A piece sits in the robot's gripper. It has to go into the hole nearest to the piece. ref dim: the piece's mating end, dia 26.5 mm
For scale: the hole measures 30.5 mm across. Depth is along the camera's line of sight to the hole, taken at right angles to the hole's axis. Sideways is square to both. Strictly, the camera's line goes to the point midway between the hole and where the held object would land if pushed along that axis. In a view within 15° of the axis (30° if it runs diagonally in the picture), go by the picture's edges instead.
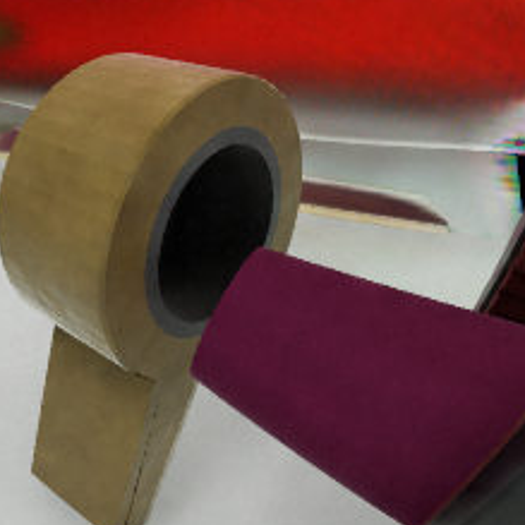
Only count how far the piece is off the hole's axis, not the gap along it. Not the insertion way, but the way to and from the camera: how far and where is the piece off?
5.5 mm too close to the camera
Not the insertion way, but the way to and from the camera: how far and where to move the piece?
5.5 mm farther from the camera
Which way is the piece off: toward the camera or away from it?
Toward the camera, 5.5 mm.
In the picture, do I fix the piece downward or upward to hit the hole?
Fix it upward in the picture.
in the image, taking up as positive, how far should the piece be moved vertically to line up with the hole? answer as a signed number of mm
+10.4 mm
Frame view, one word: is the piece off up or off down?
down
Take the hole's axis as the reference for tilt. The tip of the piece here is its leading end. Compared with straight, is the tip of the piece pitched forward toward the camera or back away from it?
The tip is pitched forward toward the camera.
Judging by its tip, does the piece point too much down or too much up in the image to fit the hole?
up
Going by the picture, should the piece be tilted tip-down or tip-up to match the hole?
tip-down
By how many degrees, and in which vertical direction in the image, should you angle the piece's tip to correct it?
4° down
